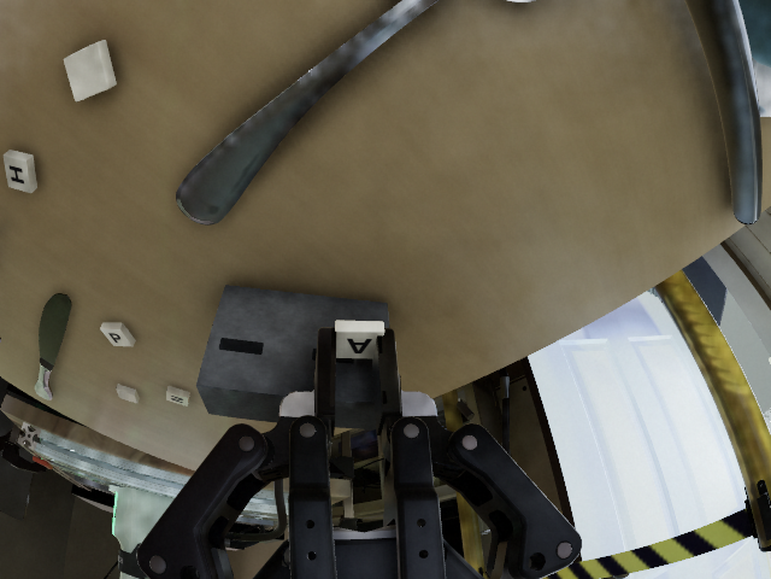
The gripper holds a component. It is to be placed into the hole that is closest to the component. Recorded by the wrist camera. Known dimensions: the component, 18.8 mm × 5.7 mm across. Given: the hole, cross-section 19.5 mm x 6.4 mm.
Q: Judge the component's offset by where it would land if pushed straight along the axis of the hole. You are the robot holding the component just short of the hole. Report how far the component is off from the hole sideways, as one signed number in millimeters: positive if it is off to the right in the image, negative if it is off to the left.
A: +9.2 mm
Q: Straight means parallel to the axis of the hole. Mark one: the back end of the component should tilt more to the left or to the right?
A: right
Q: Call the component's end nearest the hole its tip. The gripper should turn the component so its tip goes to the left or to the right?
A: So the tip goes to the left.
